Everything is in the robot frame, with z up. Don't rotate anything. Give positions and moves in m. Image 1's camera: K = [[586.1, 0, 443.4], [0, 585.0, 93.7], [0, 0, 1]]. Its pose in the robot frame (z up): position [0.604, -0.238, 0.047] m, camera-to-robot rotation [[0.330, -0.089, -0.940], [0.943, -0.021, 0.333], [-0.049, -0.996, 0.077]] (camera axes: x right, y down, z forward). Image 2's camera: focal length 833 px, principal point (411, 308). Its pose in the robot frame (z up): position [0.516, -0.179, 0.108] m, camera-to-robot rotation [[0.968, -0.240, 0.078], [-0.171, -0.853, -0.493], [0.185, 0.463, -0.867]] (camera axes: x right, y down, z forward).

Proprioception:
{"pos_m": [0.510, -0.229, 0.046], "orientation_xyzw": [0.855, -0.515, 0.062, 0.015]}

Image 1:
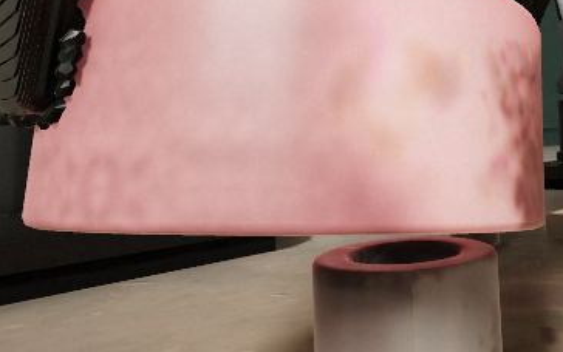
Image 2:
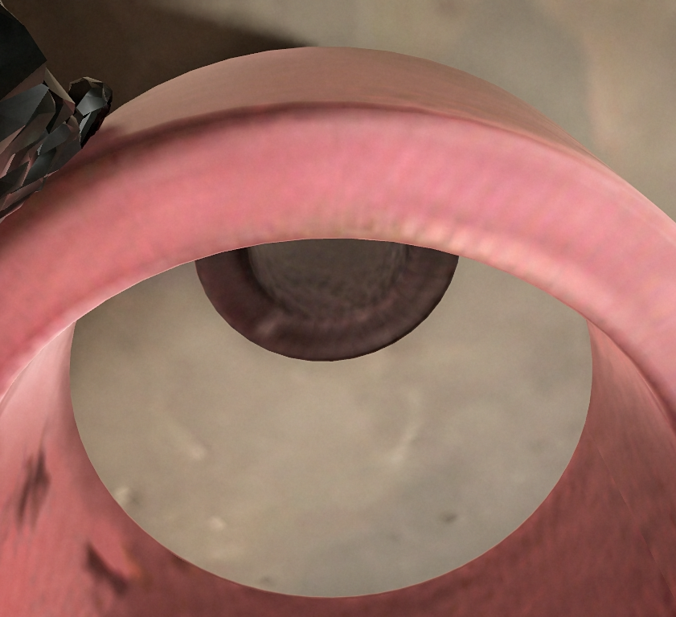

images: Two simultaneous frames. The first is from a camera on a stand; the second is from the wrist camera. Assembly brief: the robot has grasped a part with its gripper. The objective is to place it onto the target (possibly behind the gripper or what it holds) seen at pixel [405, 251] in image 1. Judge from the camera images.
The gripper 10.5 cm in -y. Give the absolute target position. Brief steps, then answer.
Now at [0.510, -0.229, 0.046]
Move by [0.000, -0.105, 0.000]
x: 0.510 + 0.000 = 0.510
y: -0.229 - 0.105 = -0.334
z: 0.046 + 0.000 = 0.046
=> [0.510, -0.334, 0.046]

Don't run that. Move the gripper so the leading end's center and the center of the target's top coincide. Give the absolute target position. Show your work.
Now at [0.510, -0.229, 0.046]
Move by [0.003, 0.014, -0.005]
x: 0.510 + 0.003 = 0.513
y: -0.229 + 0.014 = -0.215
z: 0.046 - 0.005 = 0.041
=> [0.513, -0.215, 0.041]
